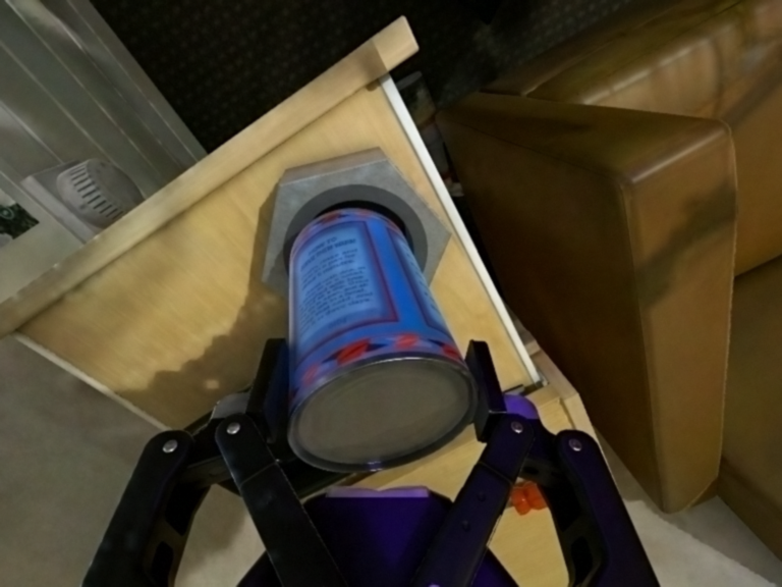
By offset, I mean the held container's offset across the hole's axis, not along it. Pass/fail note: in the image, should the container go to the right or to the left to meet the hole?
To the right
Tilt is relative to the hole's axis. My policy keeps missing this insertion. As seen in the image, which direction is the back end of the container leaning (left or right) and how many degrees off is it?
Right, 3 degrees
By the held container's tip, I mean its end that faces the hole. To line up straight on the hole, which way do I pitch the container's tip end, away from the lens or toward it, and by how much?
Away from the lens, 8°
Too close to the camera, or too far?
Too close.
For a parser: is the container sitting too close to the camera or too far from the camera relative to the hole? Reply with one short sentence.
It is too close to the camera.
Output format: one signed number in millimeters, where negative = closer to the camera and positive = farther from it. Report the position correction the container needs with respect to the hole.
7.2
